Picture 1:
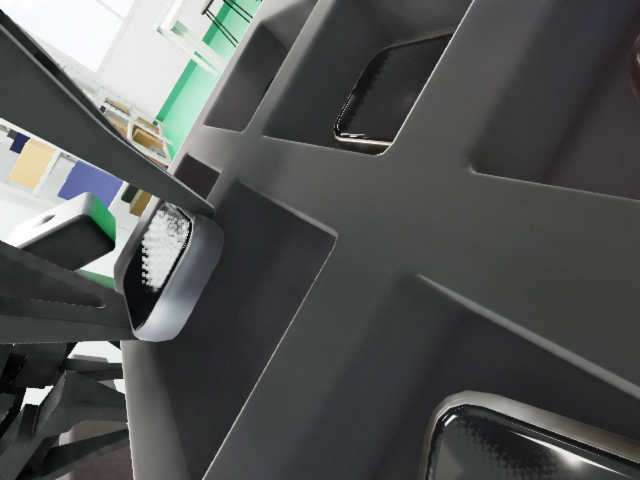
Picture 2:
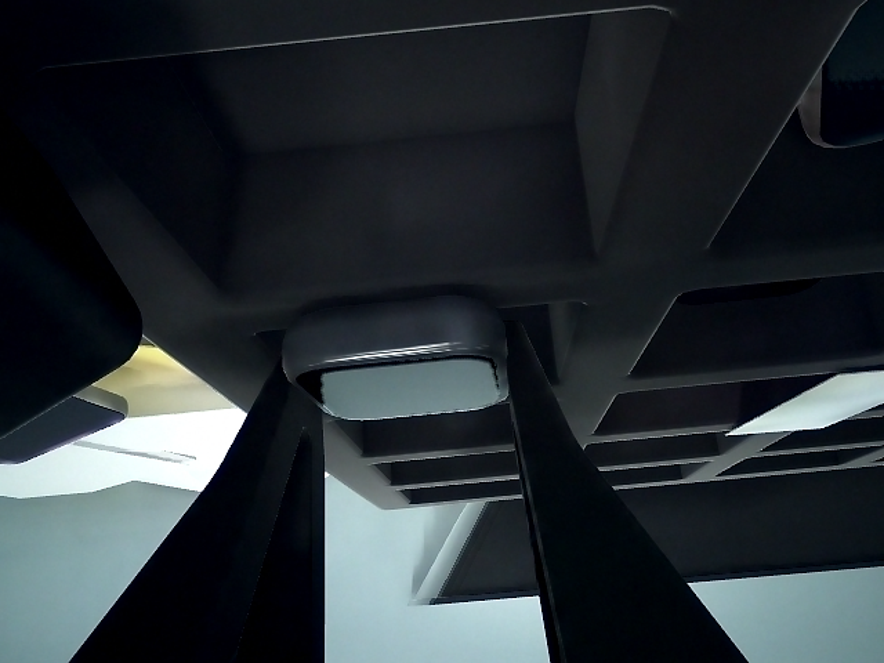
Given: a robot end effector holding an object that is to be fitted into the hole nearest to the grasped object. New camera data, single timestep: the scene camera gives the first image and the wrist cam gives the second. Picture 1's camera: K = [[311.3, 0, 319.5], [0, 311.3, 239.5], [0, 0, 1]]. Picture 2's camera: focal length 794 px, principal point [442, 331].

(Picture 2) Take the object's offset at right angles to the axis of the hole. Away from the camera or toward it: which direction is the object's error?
Toward the camera.

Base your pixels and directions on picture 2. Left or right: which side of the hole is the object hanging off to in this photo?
left
